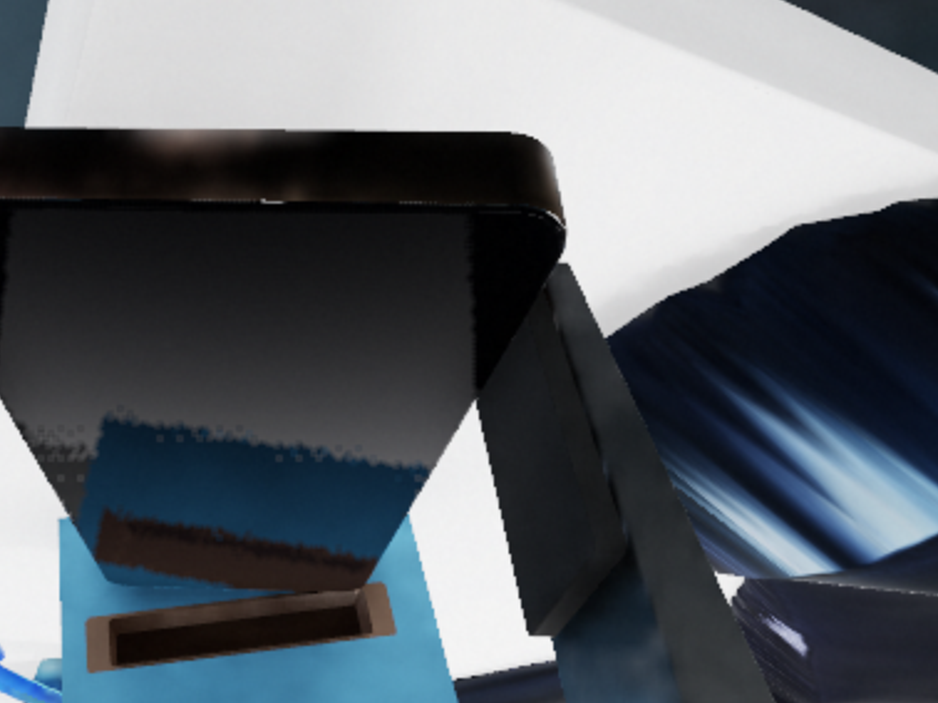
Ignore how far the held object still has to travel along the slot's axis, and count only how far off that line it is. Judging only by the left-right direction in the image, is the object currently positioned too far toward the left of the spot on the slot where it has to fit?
Yes
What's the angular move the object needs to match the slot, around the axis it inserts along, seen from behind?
9 degrees counterclockwise
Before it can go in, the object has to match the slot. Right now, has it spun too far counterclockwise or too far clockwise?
clockwise
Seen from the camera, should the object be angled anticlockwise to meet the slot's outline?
Yes
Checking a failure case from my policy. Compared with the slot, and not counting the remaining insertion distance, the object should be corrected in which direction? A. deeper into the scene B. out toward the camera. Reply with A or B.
B
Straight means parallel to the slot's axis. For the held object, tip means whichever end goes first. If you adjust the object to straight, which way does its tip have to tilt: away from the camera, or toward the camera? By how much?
Toward the camera, 4 degrees
